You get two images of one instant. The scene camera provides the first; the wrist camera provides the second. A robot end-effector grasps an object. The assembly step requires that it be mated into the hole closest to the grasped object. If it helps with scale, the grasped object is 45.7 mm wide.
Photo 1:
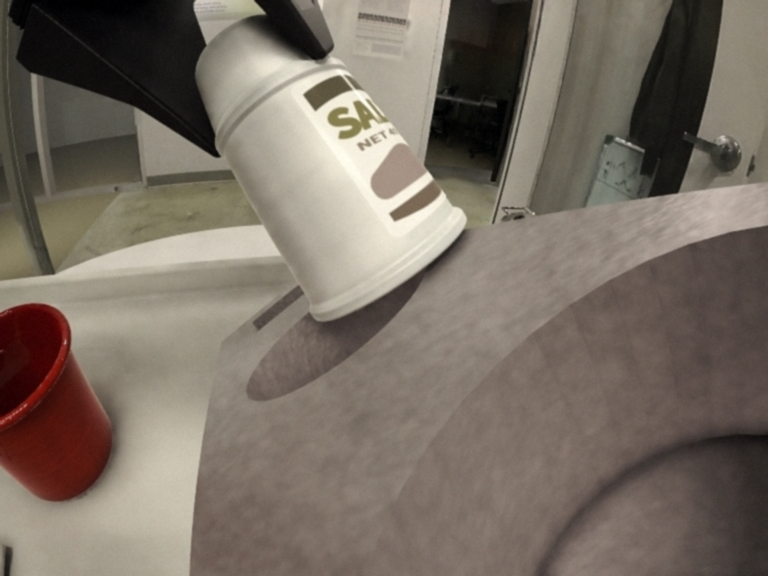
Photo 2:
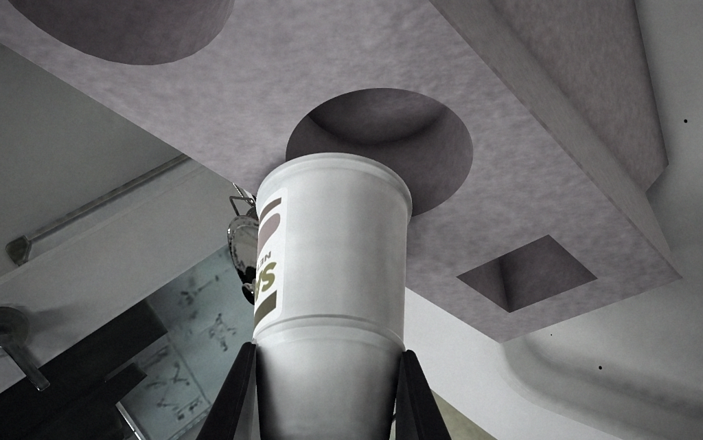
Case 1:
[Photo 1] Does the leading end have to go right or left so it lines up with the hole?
left

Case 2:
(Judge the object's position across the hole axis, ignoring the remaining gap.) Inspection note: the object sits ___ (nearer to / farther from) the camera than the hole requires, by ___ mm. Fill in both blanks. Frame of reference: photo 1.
Farther from, 8.6 mm

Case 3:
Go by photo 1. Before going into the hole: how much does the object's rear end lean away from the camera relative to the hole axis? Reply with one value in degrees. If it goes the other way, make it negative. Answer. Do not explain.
1
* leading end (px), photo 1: (388,265)
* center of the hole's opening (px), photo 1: (331,321)
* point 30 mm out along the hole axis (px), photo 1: (251,215)
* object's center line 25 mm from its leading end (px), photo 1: (332,182)
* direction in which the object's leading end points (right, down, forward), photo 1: [0.55, 0.80, 0.24]
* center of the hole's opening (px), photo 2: (378,163)
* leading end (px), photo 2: (334,206)
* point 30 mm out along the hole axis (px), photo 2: (382,253)
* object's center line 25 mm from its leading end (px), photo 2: (332,278)
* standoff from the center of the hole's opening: 0.8 mm
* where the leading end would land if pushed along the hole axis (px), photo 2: (334,204)
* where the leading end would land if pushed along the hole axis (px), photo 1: (390,267)
